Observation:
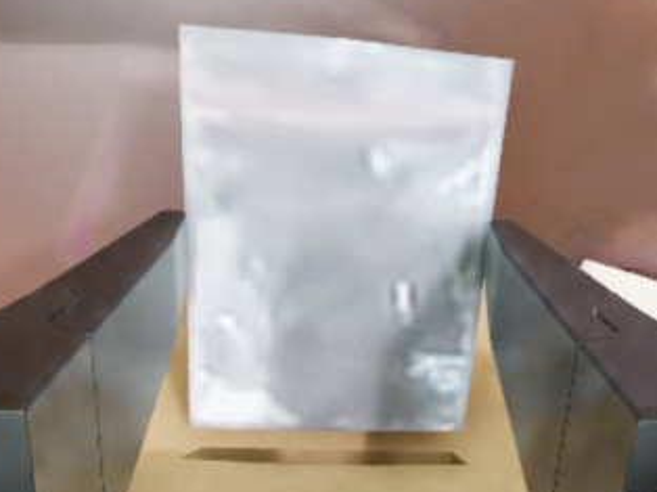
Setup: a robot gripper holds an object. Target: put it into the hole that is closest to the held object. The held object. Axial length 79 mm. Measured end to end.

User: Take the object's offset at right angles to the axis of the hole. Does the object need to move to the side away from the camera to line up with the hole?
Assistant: No
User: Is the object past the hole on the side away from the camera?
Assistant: Yes
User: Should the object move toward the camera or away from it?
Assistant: toward
